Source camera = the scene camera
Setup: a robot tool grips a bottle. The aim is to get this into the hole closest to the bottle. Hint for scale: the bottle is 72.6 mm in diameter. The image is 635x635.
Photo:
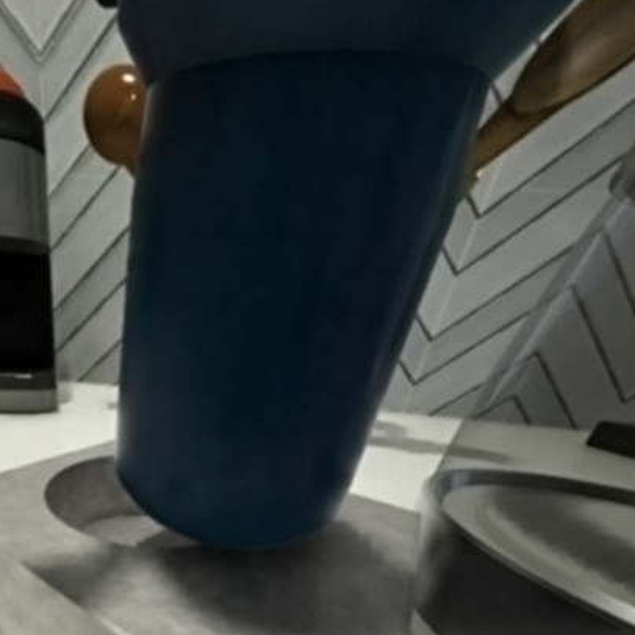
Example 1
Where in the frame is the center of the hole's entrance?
[148, 489]

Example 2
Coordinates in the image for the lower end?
[223, 472]

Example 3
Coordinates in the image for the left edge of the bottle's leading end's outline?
[123, 460]

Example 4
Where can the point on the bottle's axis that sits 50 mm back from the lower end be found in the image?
[257, 306]

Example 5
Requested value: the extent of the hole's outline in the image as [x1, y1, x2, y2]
[44, 454, 251, 547]

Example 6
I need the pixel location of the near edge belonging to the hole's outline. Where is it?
[129, 545]

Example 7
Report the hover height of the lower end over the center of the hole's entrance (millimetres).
11.2 mm

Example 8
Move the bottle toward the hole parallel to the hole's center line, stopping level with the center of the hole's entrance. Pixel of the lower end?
[218, 501]

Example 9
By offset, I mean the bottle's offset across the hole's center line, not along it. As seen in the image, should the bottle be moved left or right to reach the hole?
Left

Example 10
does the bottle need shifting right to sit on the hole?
no

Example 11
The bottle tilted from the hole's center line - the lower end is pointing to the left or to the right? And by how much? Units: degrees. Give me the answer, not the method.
0°

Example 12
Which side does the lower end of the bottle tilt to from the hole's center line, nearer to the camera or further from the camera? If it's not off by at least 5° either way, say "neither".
further

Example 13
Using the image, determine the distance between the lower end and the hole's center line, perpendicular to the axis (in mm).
25.3 mm
